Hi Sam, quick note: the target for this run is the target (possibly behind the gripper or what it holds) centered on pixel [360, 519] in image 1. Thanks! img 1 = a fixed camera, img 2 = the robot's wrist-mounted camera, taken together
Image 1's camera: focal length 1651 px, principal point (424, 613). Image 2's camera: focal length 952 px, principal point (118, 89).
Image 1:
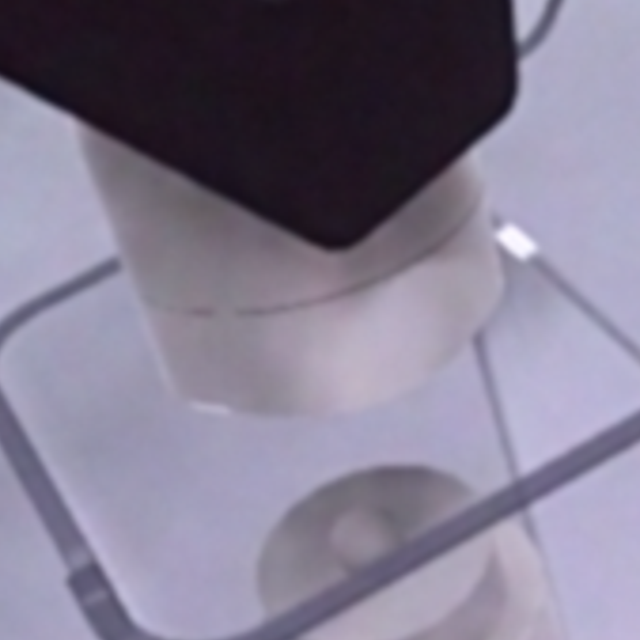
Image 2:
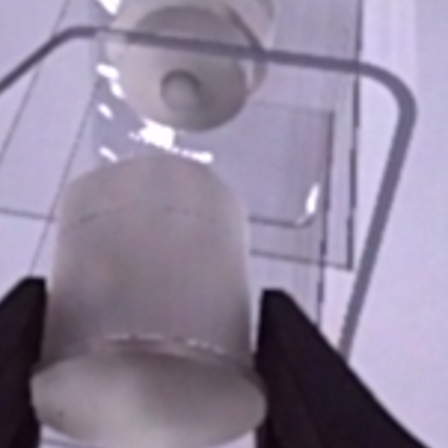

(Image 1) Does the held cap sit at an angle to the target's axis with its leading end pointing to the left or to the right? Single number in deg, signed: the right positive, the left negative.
-3
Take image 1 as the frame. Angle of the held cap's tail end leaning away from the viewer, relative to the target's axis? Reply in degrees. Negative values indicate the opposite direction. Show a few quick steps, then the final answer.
Leading end at (332, 323)
10 mm back along its center line: (293, 189)
If it were straight, that would be at (289, 204)
The difference has a component of 15.1 px away from the viewer
At about 8.71 px/mm, that's 15.1 / 8.71 = 1.7 mm
Its tail end leans asin(1.7 / 10) = 10° that way, so its leading end points toward the viewer
Answer: 10
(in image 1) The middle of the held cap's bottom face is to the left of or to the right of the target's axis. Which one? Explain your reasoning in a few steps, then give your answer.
Leading end at (332, 323), target at (360, 519)
Gap along the axis ≈ 17.6 mm
Pushed straight on, it lands at (395, 498)
Its miss has a component of 40.3 px to the right
Scale that way ≈ 13.1 px/mm
Offset = 40.3 / 13.1 = 3.1 mm
Answer: Right
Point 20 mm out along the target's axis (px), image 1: (282, 318)
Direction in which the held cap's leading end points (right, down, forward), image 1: [0.22, 0.76, 0.61]
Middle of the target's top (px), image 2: (176, 102)
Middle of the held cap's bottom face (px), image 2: (152, 211)
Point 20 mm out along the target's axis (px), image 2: (149, 209)
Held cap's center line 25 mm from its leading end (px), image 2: (145, 397)
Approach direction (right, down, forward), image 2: [0.21, -0.66, 0.72]
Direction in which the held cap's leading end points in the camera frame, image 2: [0.06, -0.74, 0.67]
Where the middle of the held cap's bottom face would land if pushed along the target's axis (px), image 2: (176, 118)
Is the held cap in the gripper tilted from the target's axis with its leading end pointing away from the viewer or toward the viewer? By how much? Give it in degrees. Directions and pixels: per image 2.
Toward, 4°
